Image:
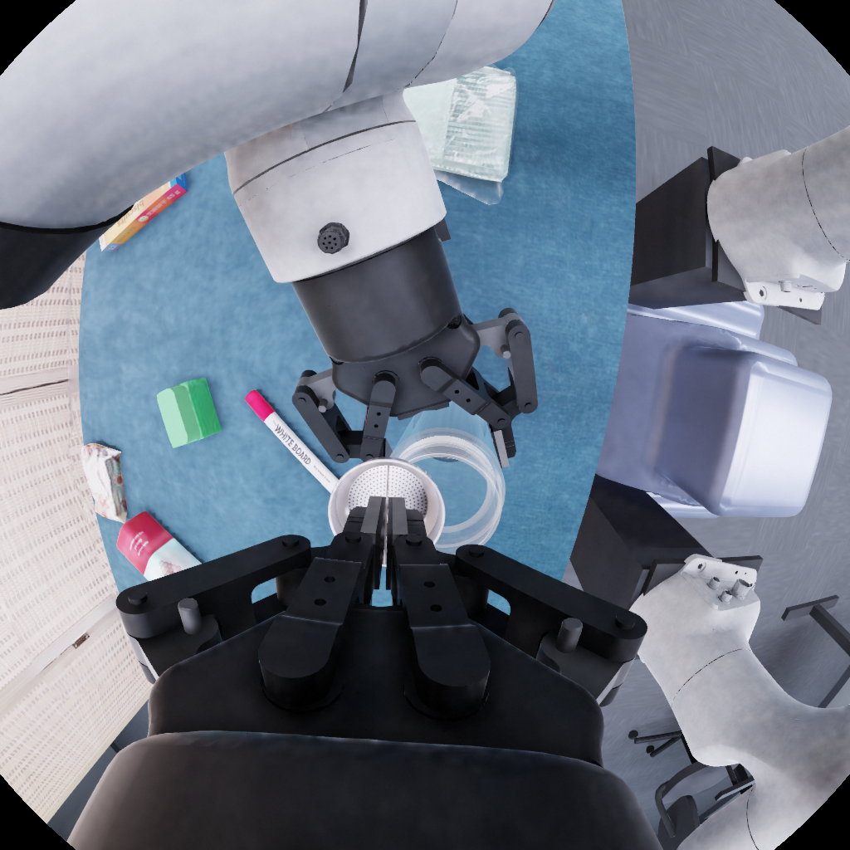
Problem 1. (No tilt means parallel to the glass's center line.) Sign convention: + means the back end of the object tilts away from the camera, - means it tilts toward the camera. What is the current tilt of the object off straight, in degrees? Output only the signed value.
-6.1

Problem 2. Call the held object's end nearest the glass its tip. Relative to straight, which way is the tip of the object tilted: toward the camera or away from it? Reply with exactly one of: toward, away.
away

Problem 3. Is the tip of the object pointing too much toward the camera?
No

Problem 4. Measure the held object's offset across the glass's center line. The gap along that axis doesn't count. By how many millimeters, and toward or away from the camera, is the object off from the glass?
1.9 mm toward the camera.

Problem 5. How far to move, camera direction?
1.9 mm away from the camera.

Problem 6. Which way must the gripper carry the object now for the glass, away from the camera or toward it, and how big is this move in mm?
Away from the camera, 1.9 mm.

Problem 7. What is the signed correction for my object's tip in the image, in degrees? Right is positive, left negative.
7.0°

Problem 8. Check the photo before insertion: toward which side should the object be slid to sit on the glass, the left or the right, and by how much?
The right, 25.1 mm

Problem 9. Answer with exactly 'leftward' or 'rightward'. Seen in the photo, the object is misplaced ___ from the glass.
leftward

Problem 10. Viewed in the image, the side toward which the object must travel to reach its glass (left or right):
Right
